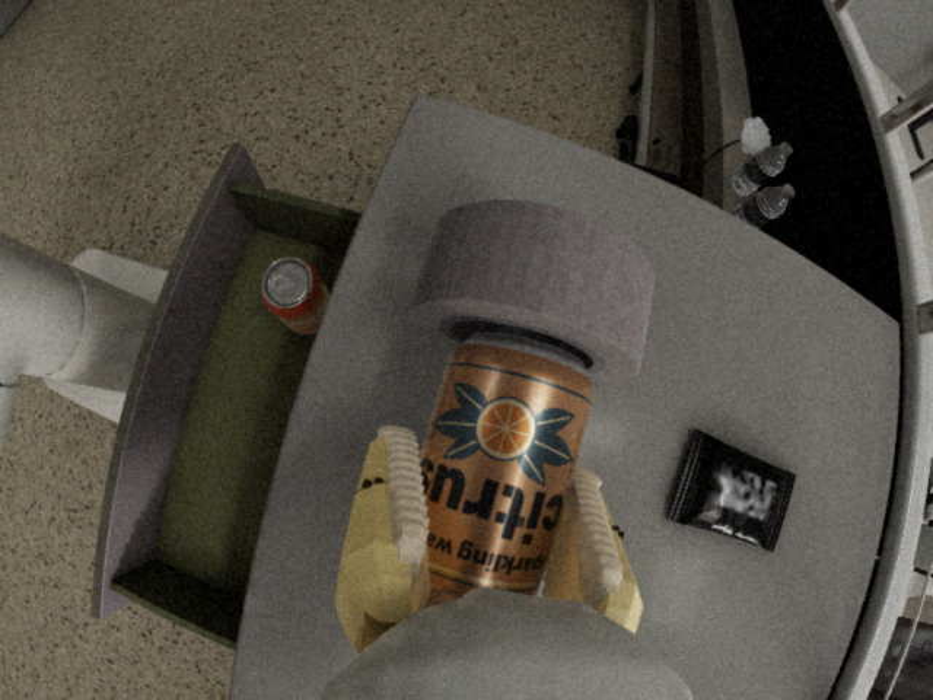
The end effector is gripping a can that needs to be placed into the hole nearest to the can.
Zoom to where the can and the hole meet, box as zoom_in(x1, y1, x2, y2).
zoom_in(300, 240, 760, 700)
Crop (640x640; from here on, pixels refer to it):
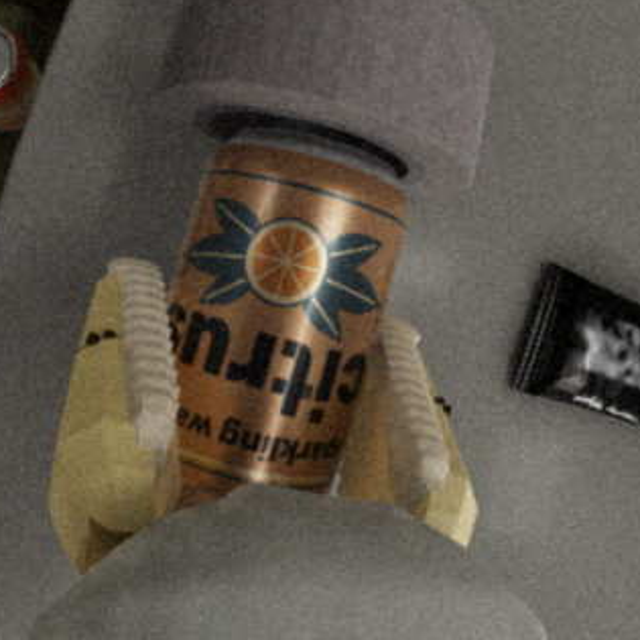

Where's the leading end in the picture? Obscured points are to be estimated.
(316, 156)

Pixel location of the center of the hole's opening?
(308, 150)

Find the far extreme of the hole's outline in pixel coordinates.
(303, 170)

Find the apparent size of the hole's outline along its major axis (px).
204 px

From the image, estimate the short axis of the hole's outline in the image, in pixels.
49 px

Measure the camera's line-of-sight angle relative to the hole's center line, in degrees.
76°

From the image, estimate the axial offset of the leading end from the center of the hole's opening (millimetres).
2 mm

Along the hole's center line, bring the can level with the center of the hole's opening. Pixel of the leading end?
(318, 150)

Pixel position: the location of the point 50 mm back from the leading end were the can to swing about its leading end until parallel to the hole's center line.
(275, 311)

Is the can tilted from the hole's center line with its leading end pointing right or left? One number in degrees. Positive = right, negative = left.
0

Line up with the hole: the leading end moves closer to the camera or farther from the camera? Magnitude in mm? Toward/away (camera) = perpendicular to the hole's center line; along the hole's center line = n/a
Can't tell exactly from this view: somewhere between 4 mm closer and 8 mm farther. A closer look or another angle would help.

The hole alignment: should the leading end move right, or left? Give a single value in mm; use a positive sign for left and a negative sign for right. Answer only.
3

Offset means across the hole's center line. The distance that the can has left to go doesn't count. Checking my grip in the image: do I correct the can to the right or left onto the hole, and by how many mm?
Left, 3 mm
